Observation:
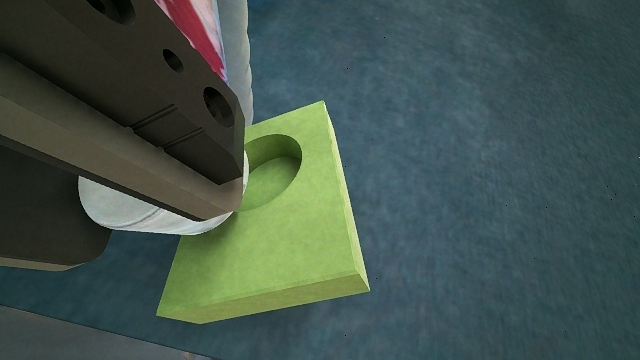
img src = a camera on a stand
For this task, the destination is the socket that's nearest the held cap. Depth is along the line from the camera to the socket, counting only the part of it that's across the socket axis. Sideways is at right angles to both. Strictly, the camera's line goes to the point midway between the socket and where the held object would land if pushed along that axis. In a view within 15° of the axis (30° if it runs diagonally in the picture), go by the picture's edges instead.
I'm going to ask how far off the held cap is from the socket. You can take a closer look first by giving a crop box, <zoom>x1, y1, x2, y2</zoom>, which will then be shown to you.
<zoom>110, 100, 370, 360</zoom>
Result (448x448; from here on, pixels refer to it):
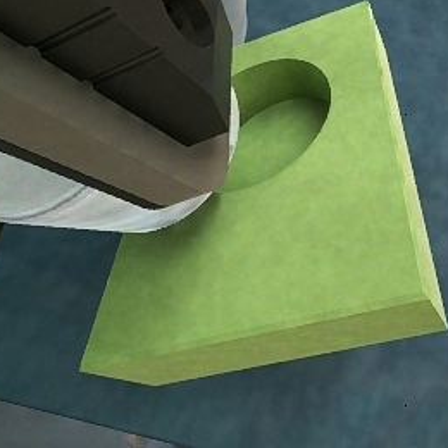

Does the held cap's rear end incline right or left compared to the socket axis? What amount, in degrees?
left, 13°

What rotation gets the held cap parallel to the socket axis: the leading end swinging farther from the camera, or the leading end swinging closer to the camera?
closer
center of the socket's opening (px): (251, 117)
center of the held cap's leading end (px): (160, 138)
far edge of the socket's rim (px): (216, 87)
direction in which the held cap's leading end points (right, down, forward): [0.26, 0.28, 0.92]
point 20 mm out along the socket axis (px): (189, 40)
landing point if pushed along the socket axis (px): (190, 164)
